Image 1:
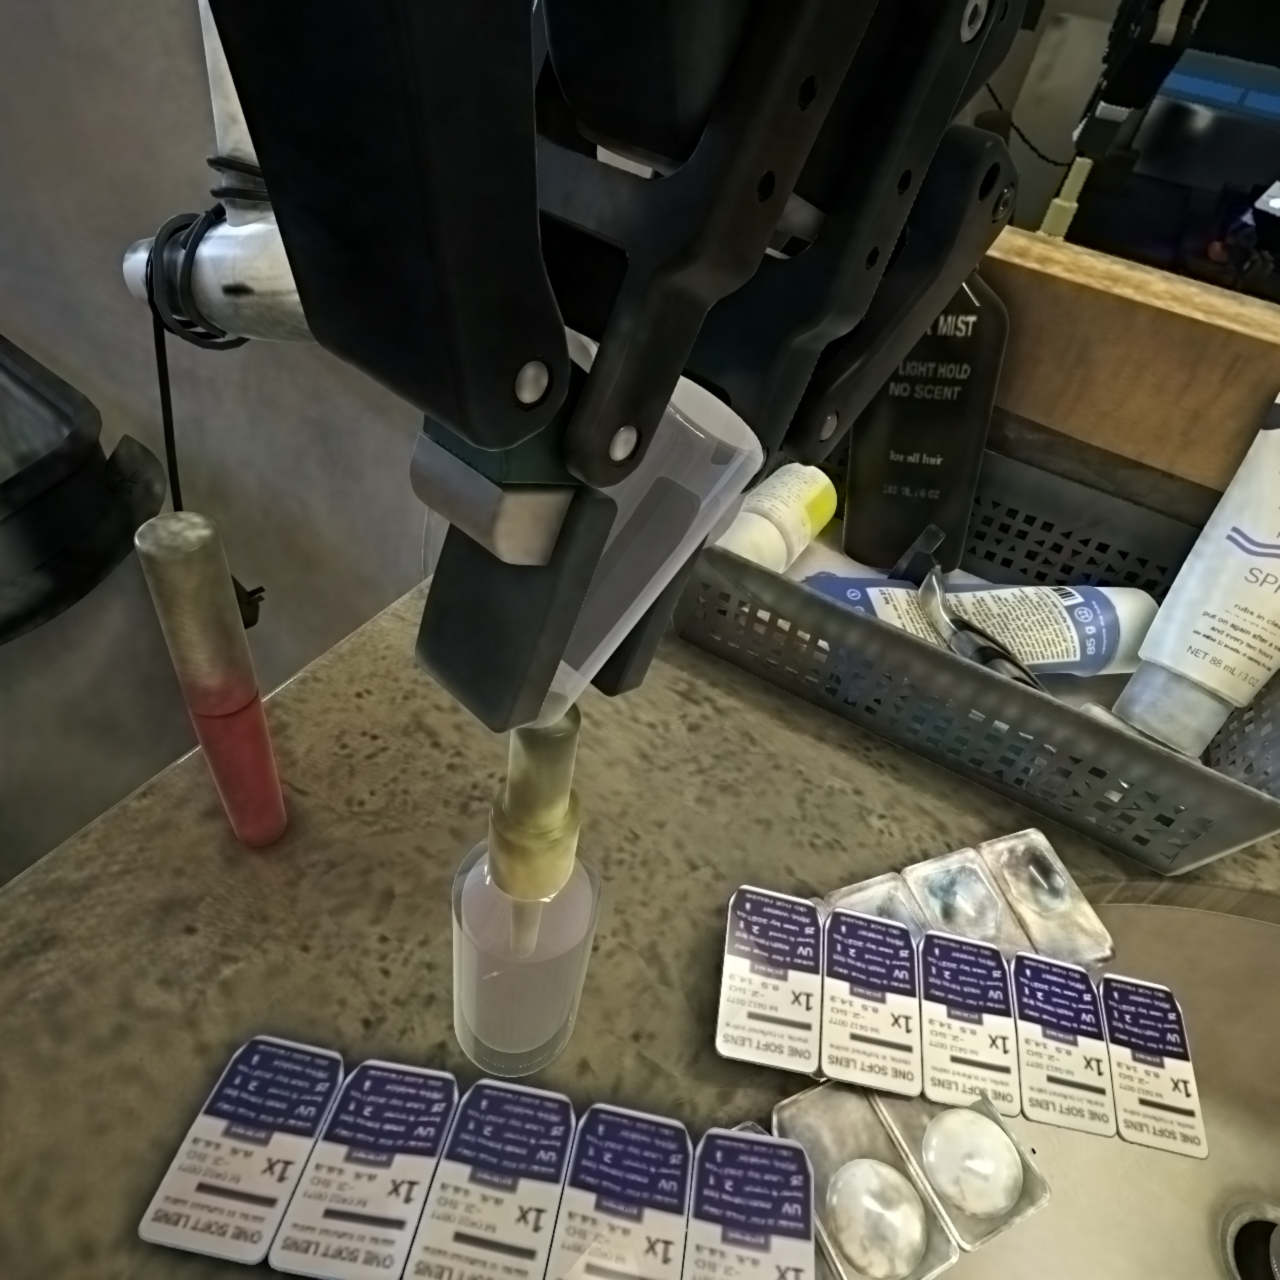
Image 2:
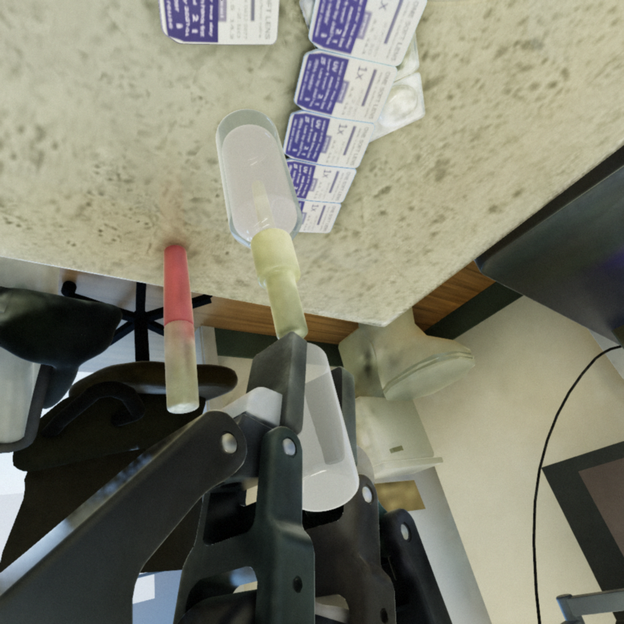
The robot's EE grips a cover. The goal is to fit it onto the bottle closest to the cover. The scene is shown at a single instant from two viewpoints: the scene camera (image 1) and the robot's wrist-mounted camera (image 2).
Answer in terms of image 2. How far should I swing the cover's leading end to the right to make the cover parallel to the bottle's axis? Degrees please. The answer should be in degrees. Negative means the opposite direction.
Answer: -2
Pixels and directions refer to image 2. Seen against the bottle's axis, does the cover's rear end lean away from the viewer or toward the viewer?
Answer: toward
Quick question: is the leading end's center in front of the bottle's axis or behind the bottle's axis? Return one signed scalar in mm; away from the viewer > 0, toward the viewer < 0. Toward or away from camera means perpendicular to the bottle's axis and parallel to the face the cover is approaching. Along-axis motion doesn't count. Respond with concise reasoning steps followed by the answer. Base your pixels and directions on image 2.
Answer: Image 2: leading end at [299, 364], bottle at [293, 335]
Image 1: leading end at [511, 677], bottle at [547, 713]
Let g be the gap along the axis, d the offset away from image 2's camera, and s the offset to the right in image 2
s ≈ 0.1 mm
In image 2 it looks 11.1 mm out along the axis: 0.88 g + 0.47 d = 11.1
In image 1 it looks -6.3 mm across the axis (right is positive): -0.99 d + 0.13 s = -6.3
Solving: g = 9.2 mm, d = 6.4 mm
Answer: 6.4
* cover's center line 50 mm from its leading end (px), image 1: [685, 432]
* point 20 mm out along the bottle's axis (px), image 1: [554, 628]
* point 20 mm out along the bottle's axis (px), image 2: [304, 384]
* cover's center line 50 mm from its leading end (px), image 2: [319, 480]
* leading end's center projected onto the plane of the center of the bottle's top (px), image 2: [295, 343]
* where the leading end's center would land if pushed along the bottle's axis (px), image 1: [510, 714]
